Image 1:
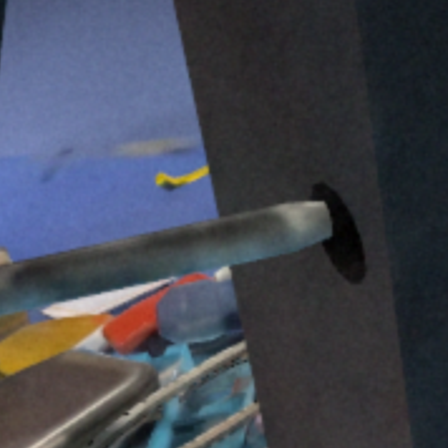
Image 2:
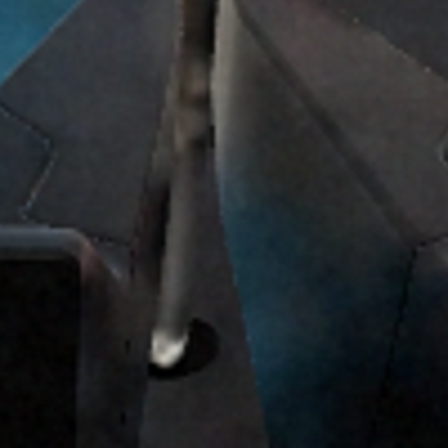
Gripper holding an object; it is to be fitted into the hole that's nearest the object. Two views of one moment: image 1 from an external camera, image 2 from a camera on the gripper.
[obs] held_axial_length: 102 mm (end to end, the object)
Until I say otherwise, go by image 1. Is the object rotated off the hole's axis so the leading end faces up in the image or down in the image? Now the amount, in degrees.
down, 9°
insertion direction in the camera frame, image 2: [0.17, 0.92, 0.35]
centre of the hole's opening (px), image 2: (171, 347)
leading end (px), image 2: (163, 354)
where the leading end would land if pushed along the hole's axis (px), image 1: (336, 214)
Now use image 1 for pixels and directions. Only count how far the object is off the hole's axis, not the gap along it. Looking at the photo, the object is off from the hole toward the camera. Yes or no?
Yes
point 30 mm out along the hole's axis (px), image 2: (131, 98)
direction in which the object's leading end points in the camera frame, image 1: [0.96, -0.25, 0.14]
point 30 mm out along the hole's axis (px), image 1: (49, 358)
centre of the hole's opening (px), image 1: (338, 233)
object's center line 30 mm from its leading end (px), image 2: (186, 114)
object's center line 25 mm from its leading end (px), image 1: (67, 283)
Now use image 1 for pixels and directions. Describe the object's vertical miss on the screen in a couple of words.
Too far up
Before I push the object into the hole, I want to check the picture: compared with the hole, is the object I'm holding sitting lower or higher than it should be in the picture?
higher
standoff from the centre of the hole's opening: 1.0 mm
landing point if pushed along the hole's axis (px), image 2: (165, 361)
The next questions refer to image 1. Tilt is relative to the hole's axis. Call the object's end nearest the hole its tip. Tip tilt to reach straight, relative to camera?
9° away from the camera.
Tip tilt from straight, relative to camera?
9° toward the camera.
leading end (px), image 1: (327, 218)
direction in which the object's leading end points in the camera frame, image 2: [-0.01, 0.89, 0.45]
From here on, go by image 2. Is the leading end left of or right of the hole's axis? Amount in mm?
left, 0.9 mm
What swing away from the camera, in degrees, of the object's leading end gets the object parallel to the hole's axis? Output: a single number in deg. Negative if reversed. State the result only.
-6
